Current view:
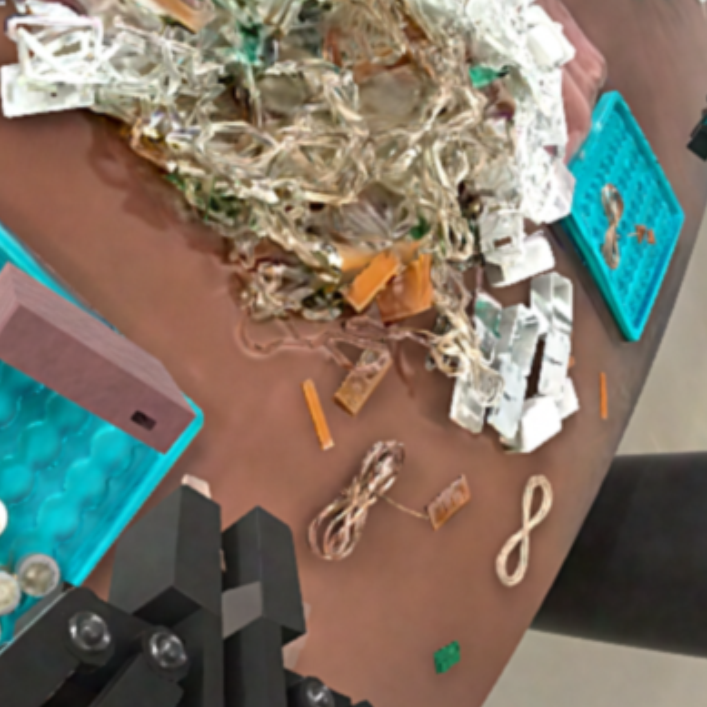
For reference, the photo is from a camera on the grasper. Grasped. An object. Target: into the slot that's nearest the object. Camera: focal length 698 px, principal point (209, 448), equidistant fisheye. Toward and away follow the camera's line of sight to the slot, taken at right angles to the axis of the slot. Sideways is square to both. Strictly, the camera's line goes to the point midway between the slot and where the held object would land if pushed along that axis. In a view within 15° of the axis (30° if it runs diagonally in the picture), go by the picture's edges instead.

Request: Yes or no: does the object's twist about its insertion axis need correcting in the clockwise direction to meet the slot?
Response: Yes

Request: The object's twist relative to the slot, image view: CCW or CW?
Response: CCW

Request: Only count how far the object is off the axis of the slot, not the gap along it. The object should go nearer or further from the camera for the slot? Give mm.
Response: Nearer, 2.7 mm.

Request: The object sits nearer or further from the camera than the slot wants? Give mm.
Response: Further, 2.7 mm.

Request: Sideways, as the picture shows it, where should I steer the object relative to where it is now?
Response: Further left

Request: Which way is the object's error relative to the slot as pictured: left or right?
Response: Right

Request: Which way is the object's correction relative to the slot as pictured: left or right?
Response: Left
